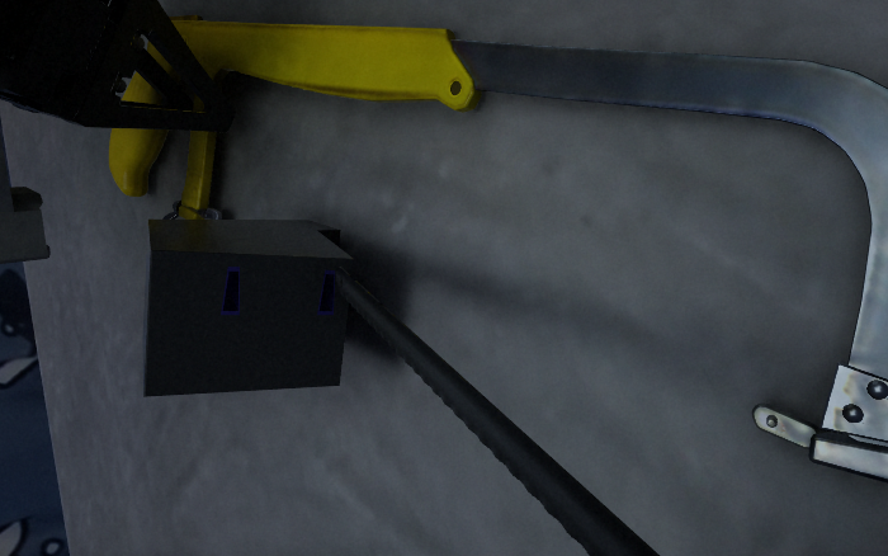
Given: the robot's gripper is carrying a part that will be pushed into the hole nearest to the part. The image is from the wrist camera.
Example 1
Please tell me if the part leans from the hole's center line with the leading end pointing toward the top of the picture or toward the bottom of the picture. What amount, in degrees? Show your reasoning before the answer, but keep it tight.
Leading end at (337, 276)
50 mm back along its center line: (381, 320)
If it were straight, that would be at (381, 318)
The difference has a component of 1.5 px toward the bottom of the picture
At about 3.09 px/mm, that's 1.5 / 3.09 = 0.5 mm
Its rear end leans asin(0.5 / 50) = 1° that way, so its leading end points toward the top of the picture
=> Up, 1 degree
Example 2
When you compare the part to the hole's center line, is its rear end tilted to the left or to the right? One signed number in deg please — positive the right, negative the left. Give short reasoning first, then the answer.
Leading end at (337, 276)
50 mm back along its center line: (381, 320)
If it were straight, that would be at (381, 318)
The difference has a component of 0.7 px to the left
At about 3.18 px/mm, that's 0.7 / 3.18 = 0.2 mm
Its rear end leans asin(0.2 / 50) = 0° that way
=> 0
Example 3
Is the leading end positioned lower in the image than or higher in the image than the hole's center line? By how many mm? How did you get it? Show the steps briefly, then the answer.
Leading end at (337, 276), hole at (329, 292)
Gap along the axis ≈ 3.3 mm
Pushed straight in, it lands at (334, 274)
Its miss has a component of 17.3 px toward the top of the picture
Scale that way ≈ 2.53 px/mm
Offset = 17.3 / 2.53 = 6.8 mm
=> Higher, 6.8 mm
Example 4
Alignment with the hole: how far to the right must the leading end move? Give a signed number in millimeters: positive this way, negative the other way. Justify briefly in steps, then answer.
Leading end at (337, 276), hole at (329, 292)
Gap along the axis ≈ 3.3 mm
Pushed straight in, it lands at (334, 274)
Its miss has a component of 7.0 px to the right
Scale that way ≈ 2.65 px/mm
Offset = 7.0 / 2.65 = 2.6 mm
=> -2.6
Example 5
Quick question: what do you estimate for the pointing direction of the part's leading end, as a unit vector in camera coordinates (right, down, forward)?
[-0.46, -0.25, 0.85]
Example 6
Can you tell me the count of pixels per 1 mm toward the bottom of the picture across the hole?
2.5
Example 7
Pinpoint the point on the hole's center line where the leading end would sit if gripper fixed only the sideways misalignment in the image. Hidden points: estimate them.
(331, 295)
